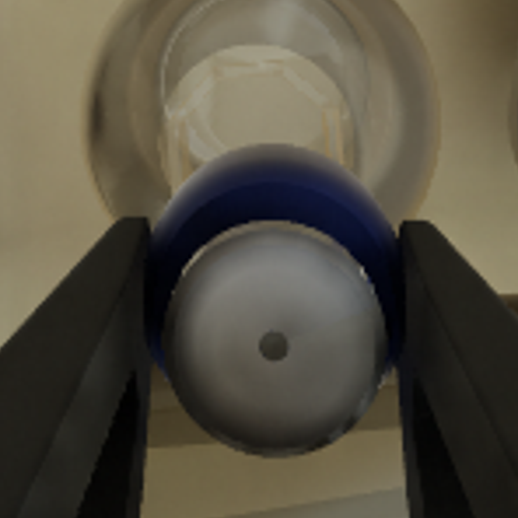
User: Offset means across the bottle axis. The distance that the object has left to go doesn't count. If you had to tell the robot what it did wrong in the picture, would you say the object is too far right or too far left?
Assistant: I'd say it's too far right.

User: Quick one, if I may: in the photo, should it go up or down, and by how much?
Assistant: Up, 12 mm
